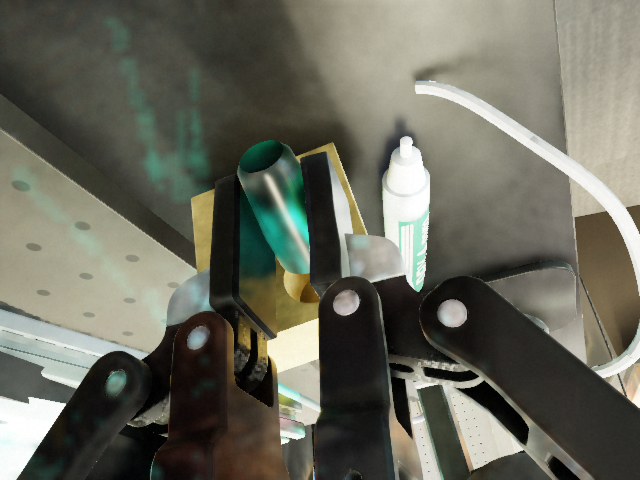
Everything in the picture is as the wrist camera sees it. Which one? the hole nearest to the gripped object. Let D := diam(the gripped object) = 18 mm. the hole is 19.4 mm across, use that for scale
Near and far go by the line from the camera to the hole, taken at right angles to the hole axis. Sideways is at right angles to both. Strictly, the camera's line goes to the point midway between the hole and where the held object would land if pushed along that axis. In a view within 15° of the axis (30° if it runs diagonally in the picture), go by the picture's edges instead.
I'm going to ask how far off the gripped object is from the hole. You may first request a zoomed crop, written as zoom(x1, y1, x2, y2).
zoom(220, 110, 430, 320)
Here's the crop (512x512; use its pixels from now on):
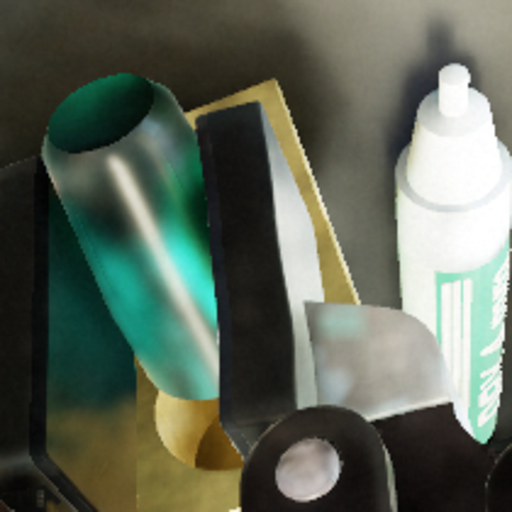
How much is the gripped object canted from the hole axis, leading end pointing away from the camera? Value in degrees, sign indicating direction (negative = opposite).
-7
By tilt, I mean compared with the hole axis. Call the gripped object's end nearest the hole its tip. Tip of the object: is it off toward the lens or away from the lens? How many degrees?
Toward the lens, 7°
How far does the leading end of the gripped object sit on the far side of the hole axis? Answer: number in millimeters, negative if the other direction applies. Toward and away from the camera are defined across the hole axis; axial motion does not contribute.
2
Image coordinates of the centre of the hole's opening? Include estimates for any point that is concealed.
(231, 398)
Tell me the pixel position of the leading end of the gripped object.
(215, 337)
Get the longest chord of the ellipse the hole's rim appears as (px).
161
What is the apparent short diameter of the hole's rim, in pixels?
131
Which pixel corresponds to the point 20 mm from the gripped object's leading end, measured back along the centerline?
(148, 217)
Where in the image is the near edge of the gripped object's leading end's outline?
(244, 386)
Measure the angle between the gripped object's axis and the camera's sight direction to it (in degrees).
45
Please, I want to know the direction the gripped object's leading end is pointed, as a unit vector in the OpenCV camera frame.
[0.33, 0.63, 0.70]
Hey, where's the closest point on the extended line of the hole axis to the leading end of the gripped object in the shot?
(205, 356)
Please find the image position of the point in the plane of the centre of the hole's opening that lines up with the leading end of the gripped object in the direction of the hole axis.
(240, 380)
